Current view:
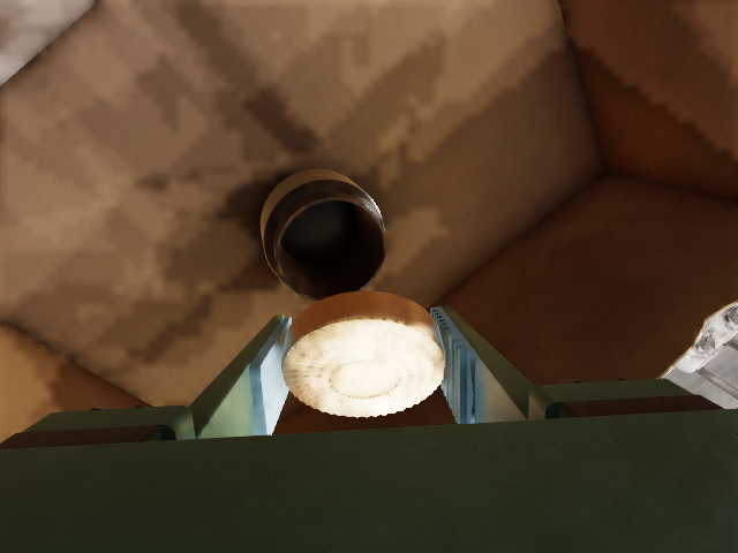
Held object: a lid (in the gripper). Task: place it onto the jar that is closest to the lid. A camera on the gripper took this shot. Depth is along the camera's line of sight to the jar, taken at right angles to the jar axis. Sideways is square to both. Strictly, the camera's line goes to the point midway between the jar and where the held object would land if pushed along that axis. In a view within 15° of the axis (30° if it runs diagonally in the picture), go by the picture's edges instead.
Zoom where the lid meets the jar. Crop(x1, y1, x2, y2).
crop(140, 163, 530, 553)
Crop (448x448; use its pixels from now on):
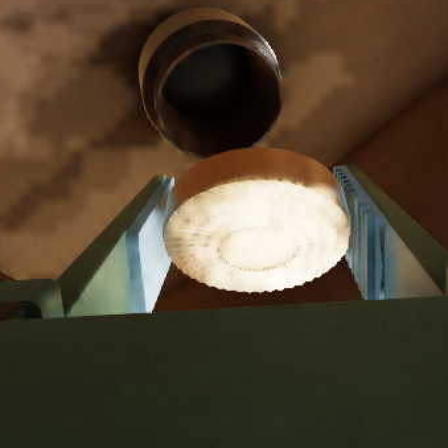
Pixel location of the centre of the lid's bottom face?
(256, 211)
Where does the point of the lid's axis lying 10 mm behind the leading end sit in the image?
(257, 238)
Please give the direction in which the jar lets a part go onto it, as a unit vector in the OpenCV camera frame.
[-0.30, -0.44, 0.85]
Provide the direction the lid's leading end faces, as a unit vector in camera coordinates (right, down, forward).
[-0.04, -0.65, 0.76]
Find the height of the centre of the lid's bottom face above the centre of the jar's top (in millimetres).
37.7 mm
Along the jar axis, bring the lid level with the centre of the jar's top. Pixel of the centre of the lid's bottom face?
(228, 153)
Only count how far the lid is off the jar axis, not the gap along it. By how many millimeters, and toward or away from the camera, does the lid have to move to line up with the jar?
20.1 mm toward the camera.
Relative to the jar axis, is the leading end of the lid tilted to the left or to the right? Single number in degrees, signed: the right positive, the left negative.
19
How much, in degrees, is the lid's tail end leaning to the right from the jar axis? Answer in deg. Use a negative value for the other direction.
-19
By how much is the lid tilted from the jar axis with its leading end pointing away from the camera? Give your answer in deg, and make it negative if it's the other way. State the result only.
-8
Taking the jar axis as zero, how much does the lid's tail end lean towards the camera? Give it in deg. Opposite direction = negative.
-8
